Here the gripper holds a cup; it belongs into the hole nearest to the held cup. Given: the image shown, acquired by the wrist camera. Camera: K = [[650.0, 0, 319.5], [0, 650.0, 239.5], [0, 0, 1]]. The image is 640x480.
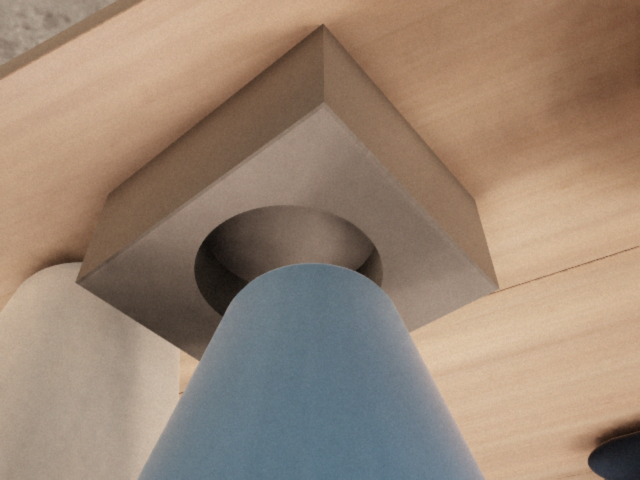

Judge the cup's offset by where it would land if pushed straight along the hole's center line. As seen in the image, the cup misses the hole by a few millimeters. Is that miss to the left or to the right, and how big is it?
To the right, 6 mm
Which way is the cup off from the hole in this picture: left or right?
right
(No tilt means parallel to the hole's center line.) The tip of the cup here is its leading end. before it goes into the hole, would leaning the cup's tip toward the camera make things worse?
no
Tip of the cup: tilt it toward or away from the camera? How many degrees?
Toward, 5°
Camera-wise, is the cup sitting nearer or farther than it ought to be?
nearer
